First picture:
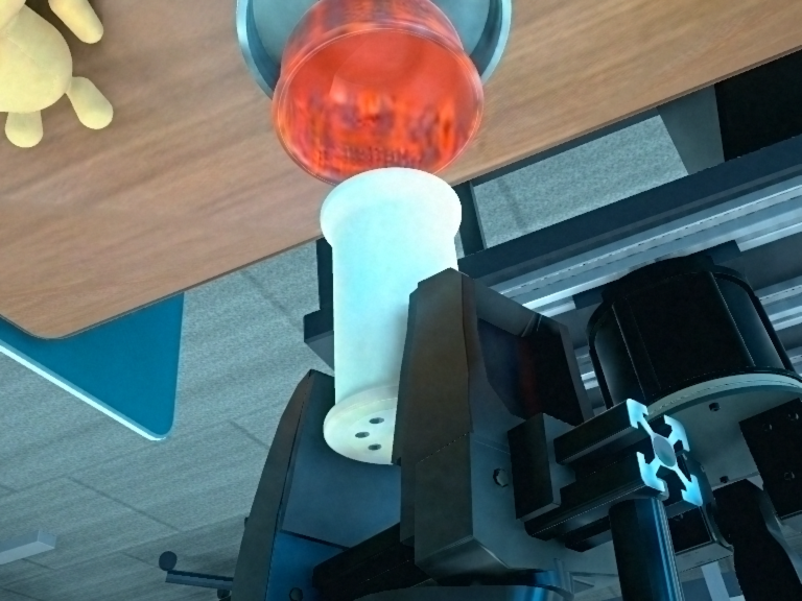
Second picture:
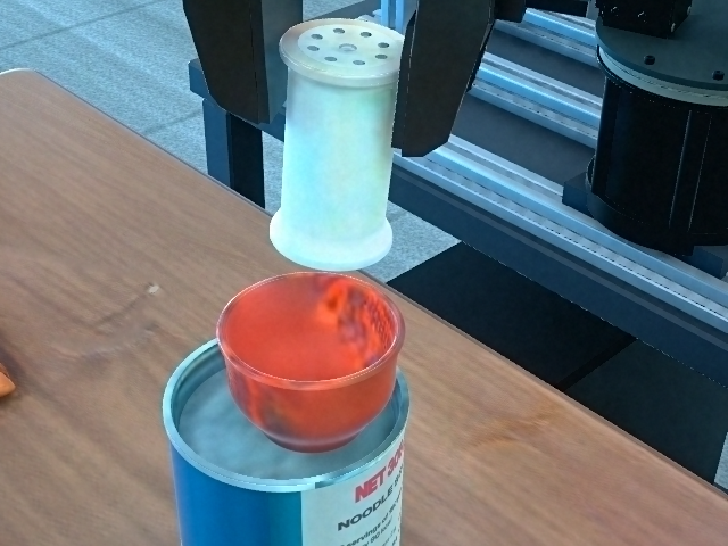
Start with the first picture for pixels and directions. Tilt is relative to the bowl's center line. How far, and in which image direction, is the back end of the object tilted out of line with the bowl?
2° to the left
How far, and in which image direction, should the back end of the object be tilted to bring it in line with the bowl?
2° to the right
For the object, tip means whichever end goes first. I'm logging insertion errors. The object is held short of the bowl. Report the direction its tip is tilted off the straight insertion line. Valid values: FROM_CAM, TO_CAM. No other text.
TO_CAM
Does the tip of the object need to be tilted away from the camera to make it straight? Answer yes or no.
yes
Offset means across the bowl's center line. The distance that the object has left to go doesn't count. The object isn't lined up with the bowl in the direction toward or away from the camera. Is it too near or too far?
Too far
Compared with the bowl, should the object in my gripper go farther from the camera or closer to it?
It should go closer to the camera.
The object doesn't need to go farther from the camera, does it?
No, it doesn't.
